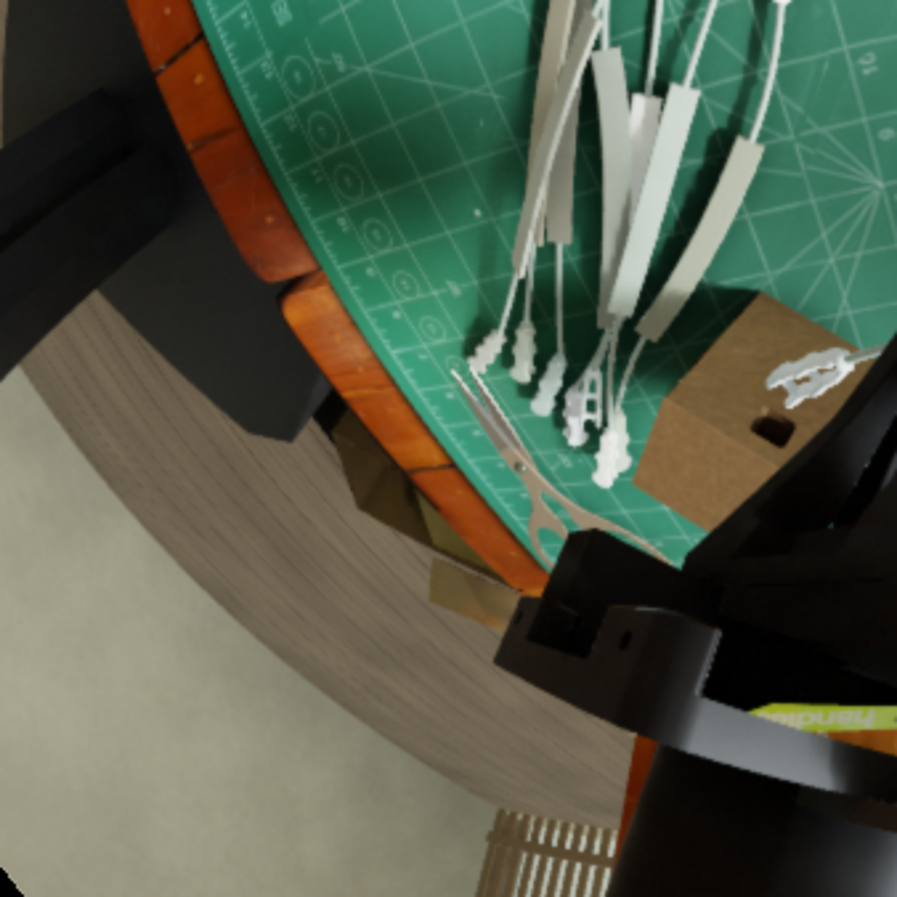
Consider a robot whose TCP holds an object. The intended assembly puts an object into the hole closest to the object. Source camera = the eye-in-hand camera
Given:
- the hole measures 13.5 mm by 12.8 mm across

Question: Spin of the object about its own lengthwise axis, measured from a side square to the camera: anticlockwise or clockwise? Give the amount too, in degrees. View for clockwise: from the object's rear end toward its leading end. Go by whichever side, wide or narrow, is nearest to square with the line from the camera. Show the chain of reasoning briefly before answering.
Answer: Across its leading end, its midline runs from (770, 374) to (793, 400)
Square to the camera, that would run from (775, 370) to (788, 404)
So it's rolled about 24° anticlockwise
Answer: Anticlockwise, 24 deg
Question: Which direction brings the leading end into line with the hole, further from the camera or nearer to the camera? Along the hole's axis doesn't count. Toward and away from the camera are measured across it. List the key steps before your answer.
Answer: Leading end at (781, 387), hole at (773, 427)
Gap along the axis ≈ 23.9 mm
Pushed straight in, it lands at (754, 438)
Its miss has a component of 19.6 px nearer to the camera
Scale that way ≈ 2.26 px/mm
Offset = 19.6 / 2.26 = 8.7 mm
Answer: Further
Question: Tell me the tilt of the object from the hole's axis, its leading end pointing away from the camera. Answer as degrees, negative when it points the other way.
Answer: 23
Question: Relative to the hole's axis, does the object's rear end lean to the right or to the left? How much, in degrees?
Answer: Right, 21 deg
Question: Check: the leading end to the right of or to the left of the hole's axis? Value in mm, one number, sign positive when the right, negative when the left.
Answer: -3.5
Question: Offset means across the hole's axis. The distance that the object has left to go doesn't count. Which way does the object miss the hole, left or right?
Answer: left
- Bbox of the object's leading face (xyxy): [761, 365, 801, 410]
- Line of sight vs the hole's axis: 46 deg
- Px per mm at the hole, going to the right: 3.2
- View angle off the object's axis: 32 deg
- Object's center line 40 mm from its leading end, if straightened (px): (838, 282)
